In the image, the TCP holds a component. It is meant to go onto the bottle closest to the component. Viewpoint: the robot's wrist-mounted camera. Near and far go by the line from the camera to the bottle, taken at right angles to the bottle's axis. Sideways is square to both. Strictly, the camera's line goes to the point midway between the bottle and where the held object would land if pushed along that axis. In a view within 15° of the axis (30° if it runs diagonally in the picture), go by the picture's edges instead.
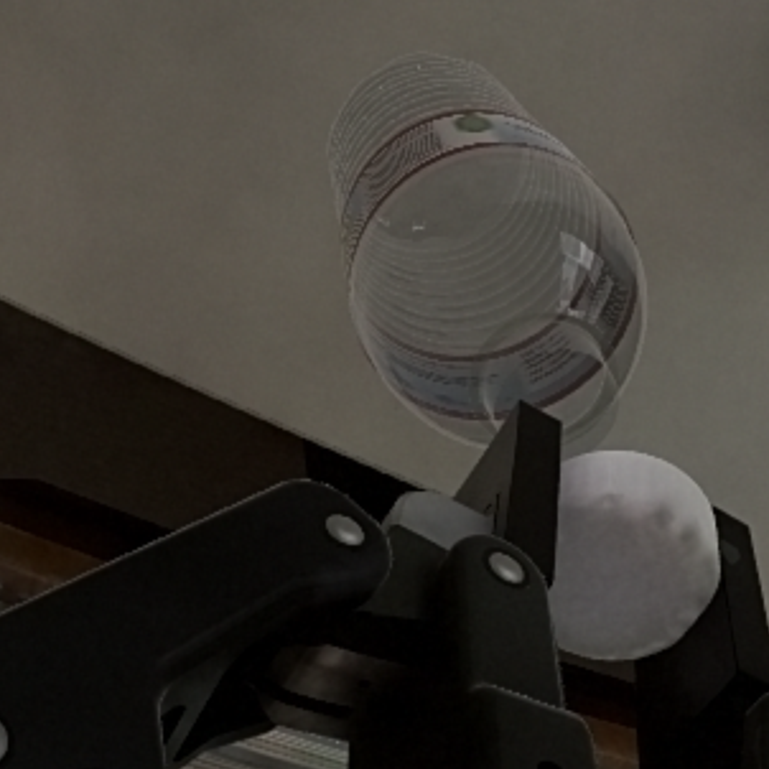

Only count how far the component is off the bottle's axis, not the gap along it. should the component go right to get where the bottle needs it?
yes
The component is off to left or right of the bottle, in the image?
Left
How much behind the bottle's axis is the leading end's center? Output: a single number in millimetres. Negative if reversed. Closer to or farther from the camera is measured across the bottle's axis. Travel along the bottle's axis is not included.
-4.4
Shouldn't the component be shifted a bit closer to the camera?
No
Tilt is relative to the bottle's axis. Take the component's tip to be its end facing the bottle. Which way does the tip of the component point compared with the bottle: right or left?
Right
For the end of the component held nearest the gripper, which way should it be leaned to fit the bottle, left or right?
right
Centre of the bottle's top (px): (557, 408)
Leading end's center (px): (613, 536)
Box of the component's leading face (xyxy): [512, 448, 715, 616]
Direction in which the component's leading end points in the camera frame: [0.01, -0.46, 0.89]
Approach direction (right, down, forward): [-0.24, -0.45, 0.86]
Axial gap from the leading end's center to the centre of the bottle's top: 45.6 mm
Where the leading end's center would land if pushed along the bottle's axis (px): (542, 391)
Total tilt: 15 deg
